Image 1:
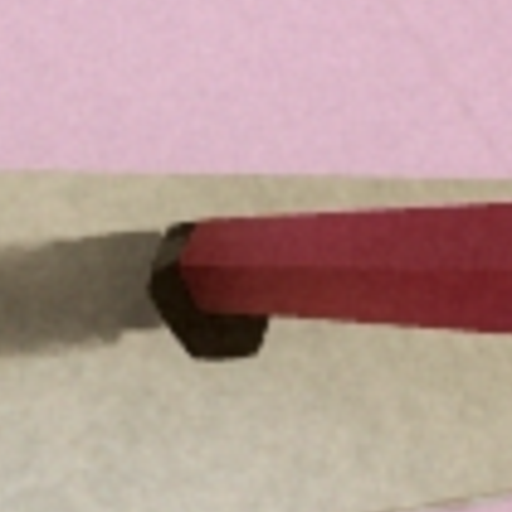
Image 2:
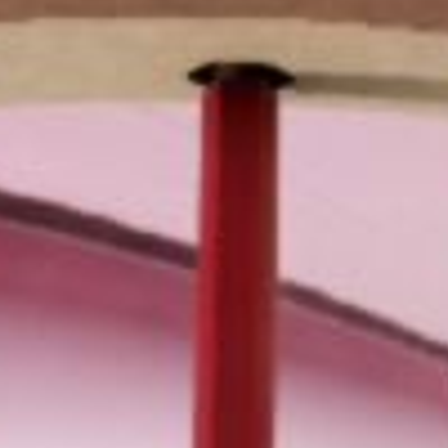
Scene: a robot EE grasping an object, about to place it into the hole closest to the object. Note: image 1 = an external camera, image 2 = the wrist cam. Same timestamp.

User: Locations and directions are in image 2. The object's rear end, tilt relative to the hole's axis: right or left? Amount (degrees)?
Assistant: 0°

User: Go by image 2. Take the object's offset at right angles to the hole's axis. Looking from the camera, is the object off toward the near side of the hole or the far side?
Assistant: Far side

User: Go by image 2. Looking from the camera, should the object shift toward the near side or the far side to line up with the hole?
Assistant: Near side

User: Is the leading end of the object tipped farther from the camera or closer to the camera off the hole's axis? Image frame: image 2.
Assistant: Farther

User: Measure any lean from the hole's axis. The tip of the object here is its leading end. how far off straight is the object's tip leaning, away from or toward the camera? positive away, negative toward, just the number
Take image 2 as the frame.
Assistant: +18°
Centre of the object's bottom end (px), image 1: [222, 264]
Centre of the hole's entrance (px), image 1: [213, 288]
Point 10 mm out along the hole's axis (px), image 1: [277, 251]
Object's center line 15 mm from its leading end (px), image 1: [332, 265]
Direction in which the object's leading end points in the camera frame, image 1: [-0.50, 0.18, 0.85]
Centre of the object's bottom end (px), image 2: [240, 94]
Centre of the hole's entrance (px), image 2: [241, 77]
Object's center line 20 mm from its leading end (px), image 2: [238, 227]
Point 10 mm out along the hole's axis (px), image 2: [239, 152]
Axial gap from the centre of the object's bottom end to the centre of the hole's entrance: 1.8 mm
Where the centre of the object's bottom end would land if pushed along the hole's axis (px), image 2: [240, 81]
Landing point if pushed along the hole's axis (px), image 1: [211, 270]

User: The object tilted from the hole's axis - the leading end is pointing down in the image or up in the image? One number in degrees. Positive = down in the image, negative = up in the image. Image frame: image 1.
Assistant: -16

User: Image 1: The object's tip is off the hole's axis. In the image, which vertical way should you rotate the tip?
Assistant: Down
